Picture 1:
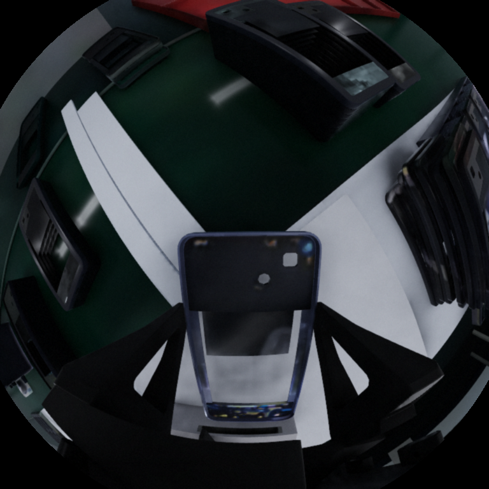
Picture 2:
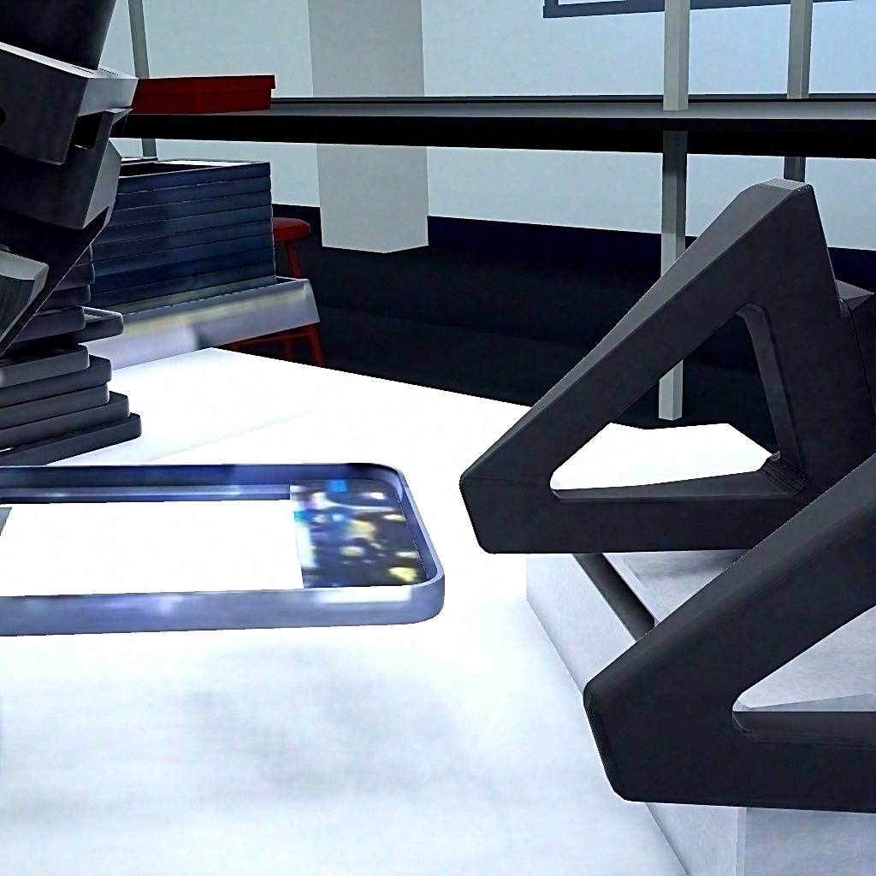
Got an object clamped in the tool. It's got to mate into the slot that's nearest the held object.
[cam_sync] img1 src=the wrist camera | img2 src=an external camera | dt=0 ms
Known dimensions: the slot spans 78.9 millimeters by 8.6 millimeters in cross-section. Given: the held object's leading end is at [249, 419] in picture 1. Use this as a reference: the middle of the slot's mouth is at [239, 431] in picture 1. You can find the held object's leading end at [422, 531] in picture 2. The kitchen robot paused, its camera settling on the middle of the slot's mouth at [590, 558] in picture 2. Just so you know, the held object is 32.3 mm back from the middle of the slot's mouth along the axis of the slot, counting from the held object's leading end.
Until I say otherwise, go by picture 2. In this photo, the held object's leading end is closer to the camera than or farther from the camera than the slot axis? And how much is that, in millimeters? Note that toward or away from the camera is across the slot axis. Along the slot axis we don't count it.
8 mm farther
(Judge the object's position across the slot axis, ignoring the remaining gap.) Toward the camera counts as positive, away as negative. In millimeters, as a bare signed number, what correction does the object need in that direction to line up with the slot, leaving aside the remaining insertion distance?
8
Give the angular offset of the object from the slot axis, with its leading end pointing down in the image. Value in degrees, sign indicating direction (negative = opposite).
4
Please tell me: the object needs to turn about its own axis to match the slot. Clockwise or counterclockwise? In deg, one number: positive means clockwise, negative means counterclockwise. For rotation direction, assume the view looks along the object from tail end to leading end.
0
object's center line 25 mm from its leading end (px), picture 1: [249, 405]
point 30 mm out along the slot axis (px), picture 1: [237, 416]
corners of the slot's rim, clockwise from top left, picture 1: [202, 425], [277, 426], [278, 433], [200, 431]
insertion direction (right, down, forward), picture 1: [0.03, 1.00, 0.07]
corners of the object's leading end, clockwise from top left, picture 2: [402, 466], [449, 578], [448, 614], [401, 495]
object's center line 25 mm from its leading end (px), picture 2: [299, 534]
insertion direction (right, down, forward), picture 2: [0.99, -0.08, 0.15]
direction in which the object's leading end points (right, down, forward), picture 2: [0.99, -0.01, 0.15]
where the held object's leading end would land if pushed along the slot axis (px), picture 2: [575, 517]
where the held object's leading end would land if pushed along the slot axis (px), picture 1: [250, 434]
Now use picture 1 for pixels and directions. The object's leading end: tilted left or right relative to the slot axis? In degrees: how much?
1° left
